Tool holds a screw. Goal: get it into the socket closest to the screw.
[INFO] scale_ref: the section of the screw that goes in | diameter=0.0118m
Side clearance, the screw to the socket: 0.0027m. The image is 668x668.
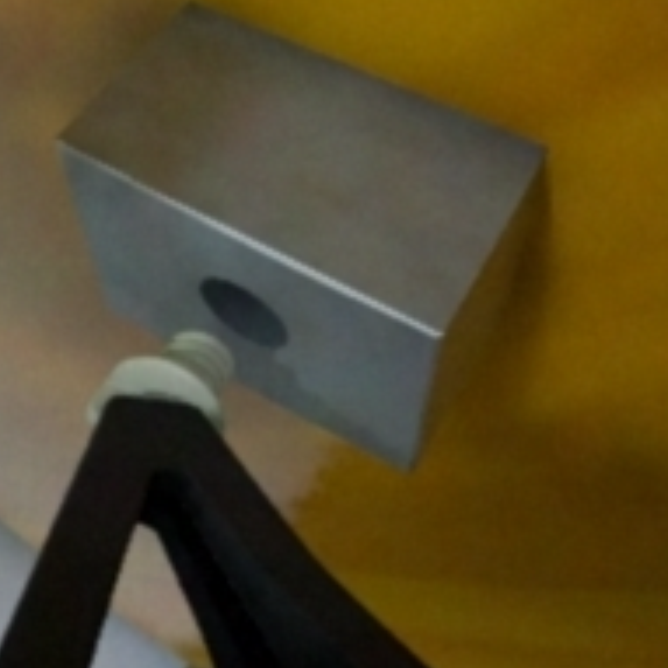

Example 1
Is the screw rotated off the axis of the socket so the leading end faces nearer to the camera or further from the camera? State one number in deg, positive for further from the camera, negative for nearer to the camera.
26
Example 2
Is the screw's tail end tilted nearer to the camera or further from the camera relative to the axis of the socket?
Nearer
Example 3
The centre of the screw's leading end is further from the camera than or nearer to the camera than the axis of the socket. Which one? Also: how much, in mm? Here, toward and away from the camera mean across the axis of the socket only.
8.7 mm further
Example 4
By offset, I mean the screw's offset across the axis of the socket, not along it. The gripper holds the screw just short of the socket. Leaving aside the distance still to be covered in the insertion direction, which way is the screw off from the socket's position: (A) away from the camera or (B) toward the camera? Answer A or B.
A
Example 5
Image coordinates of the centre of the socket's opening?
(243, 313)
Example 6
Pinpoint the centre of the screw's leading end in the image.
(204, 354)
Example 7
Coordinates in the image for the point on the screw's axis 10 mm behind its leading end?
(179, 390)
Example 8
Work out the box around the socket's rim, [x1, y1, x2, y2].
[199, 277, 288, 348]
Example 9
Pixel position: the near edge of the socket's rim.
(256, 296)
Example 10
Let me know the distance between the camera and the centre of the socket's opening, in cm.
16.5 cm
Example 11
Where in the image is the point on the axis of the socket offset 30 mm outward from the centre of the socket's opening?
(132, 458)
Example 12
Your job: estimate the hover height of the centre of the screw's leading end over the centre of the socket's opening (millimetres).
6.5
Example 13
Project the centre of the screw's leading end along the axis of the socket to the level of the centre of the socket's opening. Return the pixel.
(226, 326)
